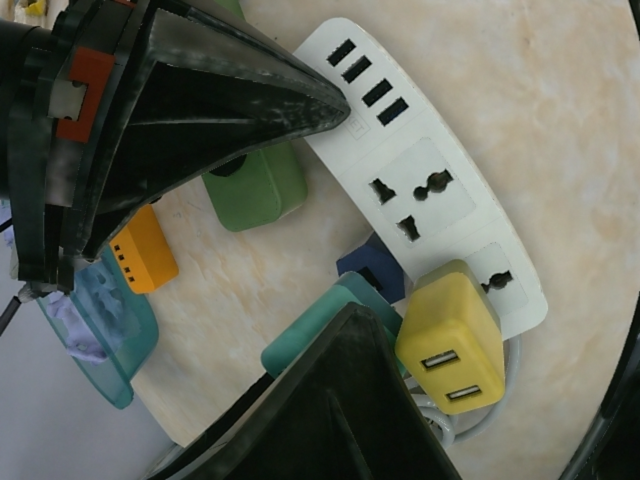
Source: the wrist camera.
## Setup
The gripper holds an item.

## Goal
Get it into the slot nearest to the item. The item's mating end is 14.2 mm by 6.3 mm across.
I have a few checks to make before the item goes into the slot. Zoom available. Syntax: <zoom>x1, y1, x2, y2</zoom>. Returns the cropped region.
<zoom>330, 250, 440, 360</zoom>
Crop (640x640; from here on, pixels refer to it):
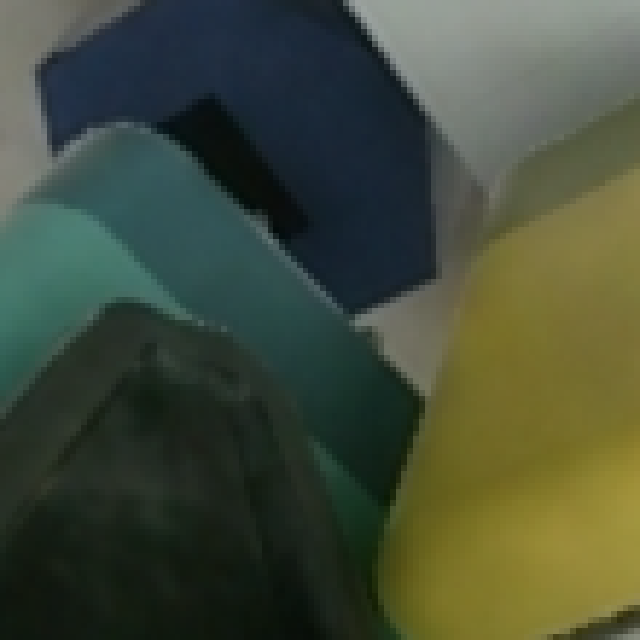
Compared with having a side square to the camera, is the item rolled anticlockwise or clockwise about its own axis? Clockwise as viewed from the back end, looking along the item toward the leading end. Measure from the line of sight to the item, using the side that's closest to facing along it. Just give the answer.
Clockwise
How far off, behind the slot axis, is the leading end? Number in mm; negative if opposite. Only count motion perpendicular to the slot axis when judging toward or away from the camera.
-3
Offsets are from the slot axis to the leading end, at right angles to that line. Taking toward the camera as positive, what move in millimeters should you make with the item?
-3 mm
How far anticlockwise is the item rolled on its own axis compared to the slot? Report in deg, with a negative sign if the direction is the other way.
+11.7
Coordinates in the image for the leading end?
(305, 284)
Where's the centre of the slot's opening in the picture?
(233, 177)
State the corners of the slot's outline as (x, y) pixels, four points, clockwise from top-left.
(152, 127), (213, 92), (314, 226), (252, 258)
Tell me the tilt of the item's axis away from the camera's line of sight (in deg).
35.7
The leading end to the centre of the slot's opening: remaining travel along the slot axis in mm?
14 mm
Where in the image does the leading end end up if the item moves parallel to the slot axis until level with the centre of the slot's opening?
(346, 196)
